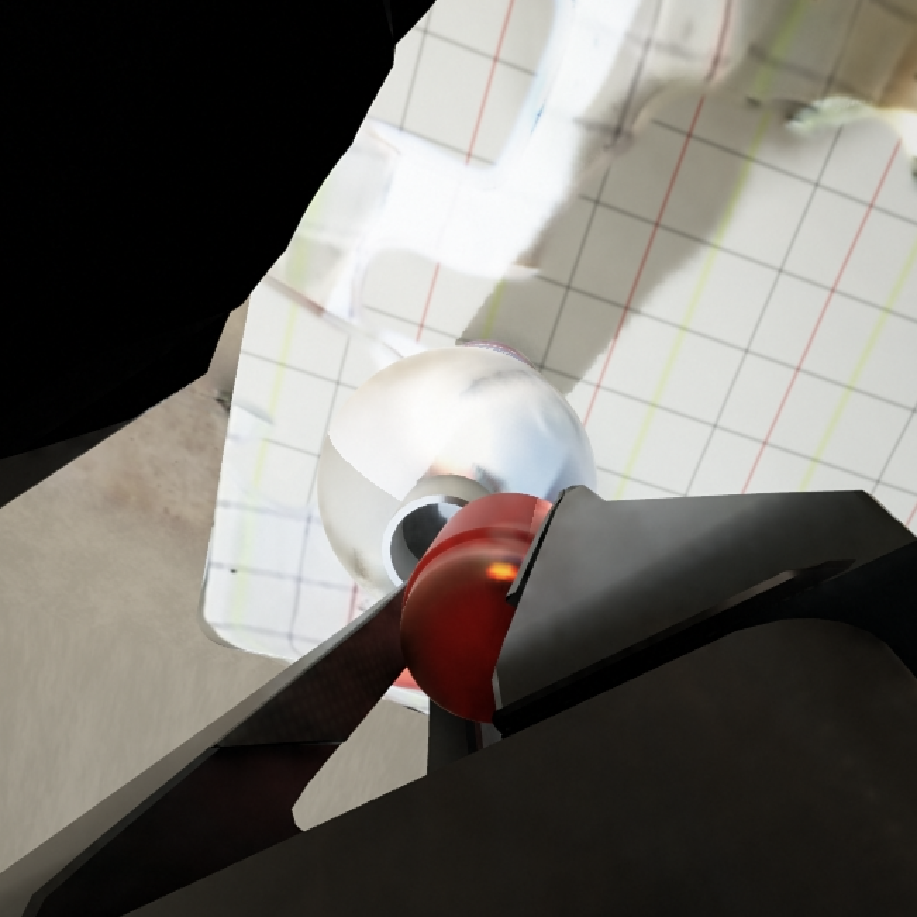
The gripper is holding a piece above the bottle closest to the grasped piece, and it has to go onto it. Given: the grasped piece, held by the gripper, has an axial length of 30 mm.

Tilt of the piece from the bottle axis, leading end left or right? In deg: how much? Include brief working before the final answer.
Leading end at (512, 566)
30 mm back along its center line: (490, 647)
If it were straight, that would be at (513, 652)
The difference has a component of 23.3 px left
At about 7.56 px/mm, that's 23.3 / 7.56 = 3.1 mm
Its back end leans asin(3.1 / 30) = 6° that way, so its leading end points right
So: right, 6°

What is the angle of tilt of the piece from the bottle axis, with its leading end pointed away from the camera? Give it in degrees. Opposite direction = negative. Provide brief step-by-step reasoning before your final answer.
Leading end at (512, 566)
30 mm back along its center line: (490, 647)
If it were straight, that would be at (513, 652)
The difference has a component of 1.3 px closer to the camera
At about 6.79 px/mm, that's 1.3 / 6.79 = 0.2 mm
Its back end leans asin(0.2 / 30) = 0° that way
So: 0
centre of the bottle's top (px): (441, 552)
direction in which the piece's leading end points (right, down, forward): [0.09, -0.26, 0.96]
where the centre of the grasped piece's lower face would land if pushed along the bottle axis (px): (512, 553)
